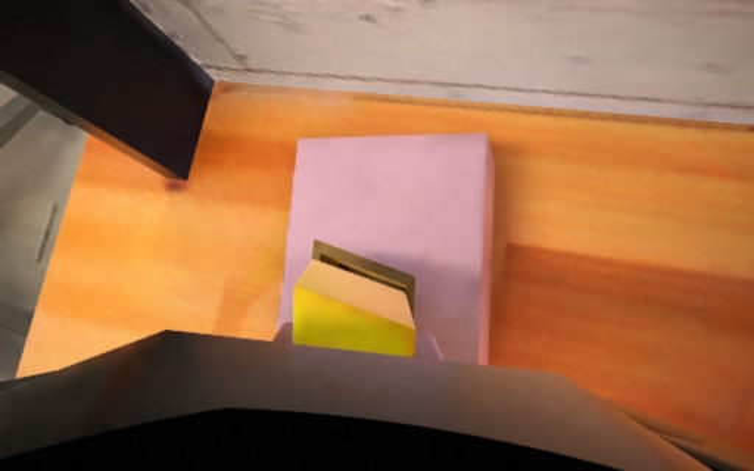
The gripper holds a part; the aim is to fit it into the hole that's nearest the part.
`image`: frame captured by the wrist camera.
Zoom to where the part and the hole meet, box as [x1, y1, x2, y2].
[150, 101, 520, 471]
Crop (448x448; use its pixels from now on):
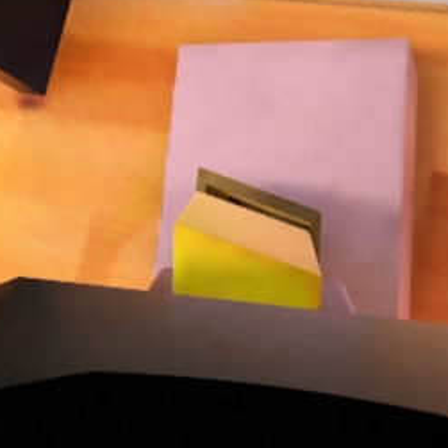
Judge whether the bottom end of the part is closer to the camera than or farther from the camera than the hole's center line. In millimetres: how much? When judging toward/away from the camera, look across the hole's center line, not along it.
closer, 4.0 mm
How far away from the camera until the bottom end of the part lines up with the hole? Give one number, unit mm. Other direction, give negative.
4.0
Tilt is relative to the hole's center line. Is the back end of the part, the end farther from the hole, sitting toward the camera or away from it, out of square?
Toward the camera
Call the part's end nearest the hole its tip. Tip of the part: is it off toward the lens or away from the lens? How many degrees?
Away from the lens, 19°
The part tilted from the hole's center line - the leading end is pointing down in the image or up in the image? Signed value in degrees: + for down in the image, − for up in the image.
-16
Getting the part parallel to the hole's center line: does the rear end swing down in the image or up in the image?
up
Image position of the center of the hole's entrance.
(250, 280)
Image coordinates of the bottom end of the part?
(250, 290)
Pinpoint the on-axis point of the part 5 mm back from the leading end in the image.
(249, 296)
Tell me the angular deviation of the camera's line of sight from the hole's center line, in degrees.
18 deg
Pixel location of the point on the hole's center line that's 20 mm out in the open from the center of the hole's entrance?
(224, 276)
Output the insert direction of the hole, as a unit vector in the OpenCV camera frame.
[0.27, 0.21, 0.94]
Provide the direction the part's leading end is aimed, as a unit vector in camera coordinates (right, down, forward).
[-0.01, -0.11, 0.99]
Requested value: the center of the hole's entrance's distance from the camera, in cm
18.4 cm
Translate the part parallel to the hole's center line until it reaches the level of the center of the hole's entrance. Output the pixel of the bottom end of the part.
(263, 292)
